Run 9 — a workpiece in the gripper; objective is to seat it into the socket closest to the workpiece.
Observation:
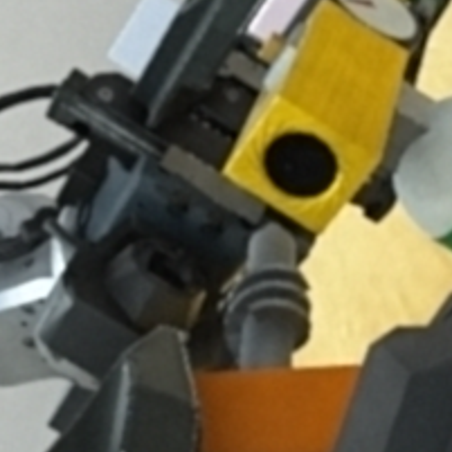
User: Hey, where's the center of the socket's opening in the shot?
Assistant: (299,166)
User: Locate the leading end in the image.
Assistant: (273,230)
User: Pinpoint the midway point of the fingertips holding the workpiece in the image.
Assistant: (271,380)
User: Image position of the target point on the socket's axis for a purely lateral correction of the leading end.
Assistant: (280,219)
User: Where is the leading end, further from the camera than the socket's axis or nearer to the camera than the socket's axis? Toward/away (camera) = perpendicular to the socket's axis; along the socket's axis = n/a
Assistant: further
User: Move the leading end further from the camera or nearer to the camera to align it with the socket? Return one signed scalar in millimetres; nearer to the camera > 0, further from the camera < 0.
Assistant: 2
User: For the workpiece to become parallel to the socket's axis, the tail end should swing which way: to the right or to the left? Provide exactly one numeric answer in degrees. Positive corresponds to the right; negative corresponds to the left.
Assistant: -9.9
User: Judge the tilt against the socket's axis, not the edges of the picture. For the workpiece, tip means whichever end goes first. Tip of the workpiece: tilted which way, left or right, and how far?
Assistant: 9.9° to the left
